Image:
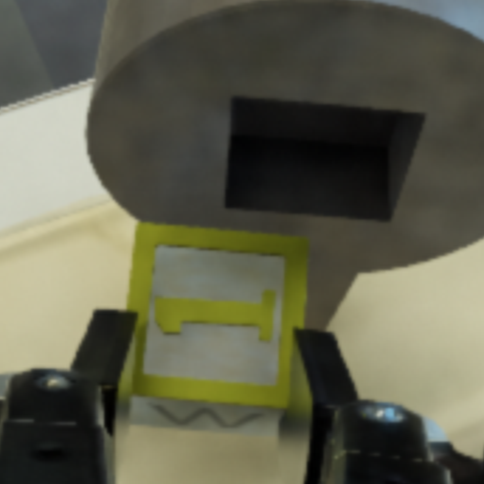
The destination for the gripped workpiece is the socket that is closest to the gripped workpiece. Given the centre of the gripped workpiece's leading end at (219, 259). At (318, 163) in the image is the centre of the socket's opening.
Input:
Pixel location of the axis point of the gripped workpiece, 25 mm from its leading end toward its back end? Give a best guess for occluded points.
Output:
(207, 395)
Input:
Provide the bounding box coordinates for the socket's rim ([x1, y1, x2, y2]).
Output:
[223, 96, 427, 222]
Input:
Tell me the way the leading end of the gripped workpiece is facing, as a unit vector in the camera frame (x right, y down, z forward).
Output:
[0.08, -0.96, 0.26]
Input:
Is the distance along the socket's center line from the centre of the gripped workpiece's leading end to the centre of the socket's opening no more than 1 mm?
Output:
no
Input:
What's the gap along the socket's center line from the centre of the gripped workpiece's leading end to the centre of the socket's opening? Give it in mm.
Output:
11.8 mm
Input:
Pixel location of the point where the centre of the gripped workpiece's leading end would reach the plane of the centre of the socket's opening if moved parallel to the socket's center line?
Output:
(223, 204)
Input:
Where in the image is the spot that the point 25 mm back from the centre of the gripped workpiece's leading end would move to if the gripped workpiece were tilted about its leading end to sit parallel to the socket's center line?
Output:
(209, 387)
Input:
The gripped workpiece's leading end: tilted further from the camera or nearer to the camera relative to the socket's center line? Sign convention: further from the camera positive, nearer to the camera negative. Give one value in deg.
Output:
-11
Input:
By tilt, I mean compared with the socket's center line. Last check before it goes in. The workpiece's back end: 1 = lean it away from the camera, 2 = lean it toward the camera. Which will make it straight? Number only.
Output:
2
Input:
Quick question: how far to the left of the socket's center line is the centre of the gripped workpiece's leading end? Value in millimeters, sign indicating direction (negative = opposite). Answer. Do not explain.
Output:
16.6
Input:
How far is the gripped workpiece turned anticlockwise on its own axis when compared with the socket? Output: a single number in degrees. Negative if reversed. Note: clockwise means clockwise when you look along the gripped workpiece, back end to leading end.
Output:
-1
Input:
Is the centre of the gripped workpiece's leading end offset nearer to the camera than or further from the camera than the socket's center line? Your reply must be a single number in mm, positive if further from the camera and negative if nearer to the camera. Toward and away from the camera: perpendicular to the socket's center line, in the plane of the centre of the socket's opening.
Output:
14.6
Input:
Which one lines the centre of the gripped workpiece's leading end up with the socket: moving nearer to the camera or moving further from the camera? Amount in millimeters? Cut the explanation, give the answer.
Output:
nearer, 14.6 mm
